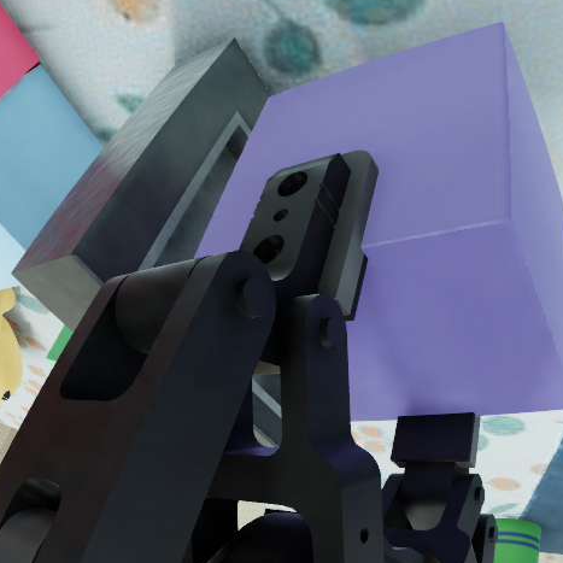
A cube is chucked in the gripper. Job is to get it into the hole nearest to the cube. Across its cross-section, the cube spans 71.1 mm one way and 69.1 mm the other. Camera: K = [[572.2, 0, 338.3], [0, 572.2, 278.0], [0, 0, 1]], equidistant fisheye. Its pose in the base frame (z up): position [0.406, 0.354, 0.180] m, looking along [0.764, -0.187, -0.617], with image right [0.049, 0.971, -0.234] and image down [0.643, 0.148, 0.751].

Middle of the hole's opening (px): (259, 265)
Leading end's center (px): (300, 260)
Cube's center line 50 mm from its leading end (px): (466, 229)
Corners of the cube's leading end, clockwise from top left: (267, 96), (372, 247), (334, 422), (181, 282)
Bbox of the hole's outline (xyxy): [149, 123, 332, 409]
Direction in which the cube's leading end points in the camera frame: [-0.86, 0.14, 0.48]
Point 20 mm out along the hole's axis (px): (308, 256)
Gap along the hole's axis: 27.6 mm
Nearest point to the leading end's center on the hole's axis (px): (328, 252)
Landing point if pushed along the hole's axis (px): (228, 273)

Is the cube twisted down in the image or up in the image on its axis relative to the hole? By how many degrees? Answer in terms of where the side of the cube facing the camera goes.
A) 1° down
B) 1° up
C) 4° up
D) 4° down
D

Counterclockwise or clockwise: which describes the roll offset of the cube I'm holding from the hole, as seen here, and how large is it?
Counterclockwise, 4°.

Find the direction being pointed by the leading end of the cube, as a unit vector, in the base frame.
[0.42, -0.91, 0.01]

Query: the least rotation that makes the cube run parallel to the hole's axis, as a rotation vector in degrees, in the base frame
[1, 0, 0]

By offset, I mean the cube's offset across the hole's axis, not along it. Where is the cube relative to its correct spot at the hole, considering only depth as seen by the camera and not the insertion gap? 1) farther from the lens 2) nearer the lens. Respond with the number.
2

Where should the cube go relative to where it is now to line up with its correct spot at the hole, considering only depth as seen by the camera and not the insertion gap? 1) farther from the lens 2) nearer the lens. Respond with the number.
1

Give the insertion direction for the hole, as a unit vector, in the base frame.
[0.42, -0.91, 0.00]

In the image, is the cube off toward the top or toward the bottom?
Bottom

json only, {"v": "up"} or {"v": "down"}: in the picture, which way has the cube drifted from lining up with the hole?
{"v": "down"}
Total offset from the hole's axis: 17.0 mm
